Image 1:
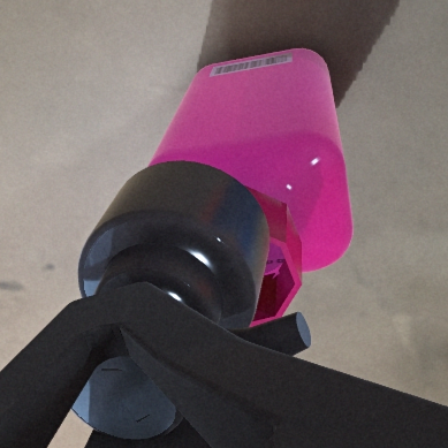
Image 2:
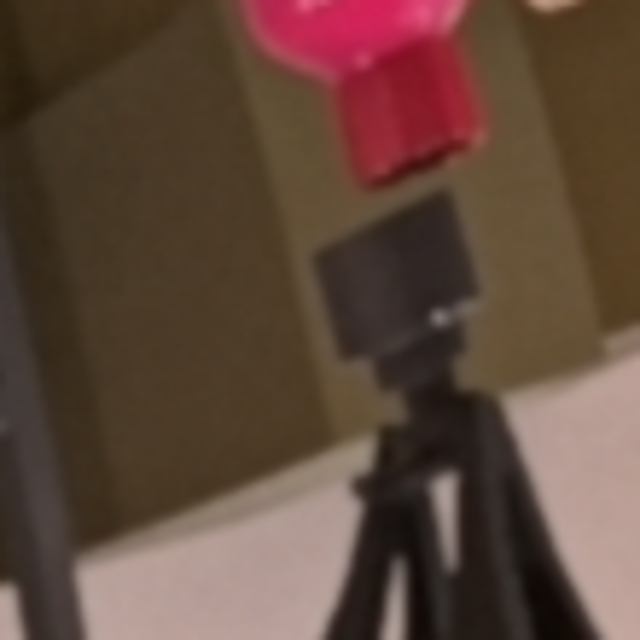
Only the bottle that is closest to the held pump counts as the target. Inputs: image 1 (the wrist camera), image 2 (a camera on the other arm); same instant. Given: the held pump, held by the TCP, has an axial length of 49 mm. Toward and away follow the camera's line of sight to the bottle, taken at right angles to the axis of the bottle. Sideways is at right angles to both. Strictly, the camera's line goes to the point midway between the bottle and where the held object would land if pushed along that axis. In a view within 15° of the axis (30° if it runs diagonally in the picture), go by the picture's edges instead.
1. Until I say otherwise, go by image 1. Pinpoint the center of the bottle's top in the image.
[236, 279]
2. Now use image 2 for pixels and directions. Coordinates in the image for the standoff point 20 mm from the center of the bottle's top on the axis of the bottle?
[449, 267]
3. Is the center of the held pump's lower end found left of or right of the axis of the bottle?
left
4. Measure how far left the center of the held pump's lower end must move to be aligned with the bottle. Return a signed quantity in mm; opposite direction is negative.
-11.9
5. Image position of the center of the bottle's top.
[421, 162]
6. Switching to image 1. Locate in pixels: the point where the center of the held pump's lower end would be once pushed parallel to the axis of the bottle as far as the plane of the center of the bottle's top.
[191, 222]
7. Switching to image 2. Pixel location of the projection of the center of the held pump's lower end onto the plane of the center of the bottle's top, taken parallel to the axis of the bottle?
[373, 194]
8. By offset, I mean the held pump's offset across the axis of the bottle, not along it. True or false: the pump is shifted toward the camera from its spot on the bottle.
False
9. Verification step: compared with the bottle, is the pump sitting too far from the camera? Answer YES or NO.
YES
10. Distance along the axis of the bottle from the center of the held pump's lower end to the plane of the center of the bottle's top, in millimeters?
5.6 mm
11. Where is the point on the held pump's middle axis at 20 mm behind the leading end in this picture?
[410, 323]
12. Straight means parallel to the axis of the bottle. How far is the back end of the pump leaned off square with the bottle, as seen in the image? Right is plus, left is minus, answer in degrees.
3°
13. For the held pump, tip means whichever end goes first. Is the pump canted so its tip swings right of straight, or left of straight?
Left
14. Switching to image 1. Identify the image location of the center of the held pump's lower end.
[188, 234]
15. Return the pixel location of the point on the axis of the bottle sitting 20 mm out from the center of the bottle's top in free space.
[229, 333]
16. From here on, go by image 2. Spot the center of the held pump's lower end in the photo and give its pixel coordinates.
[380, 222]
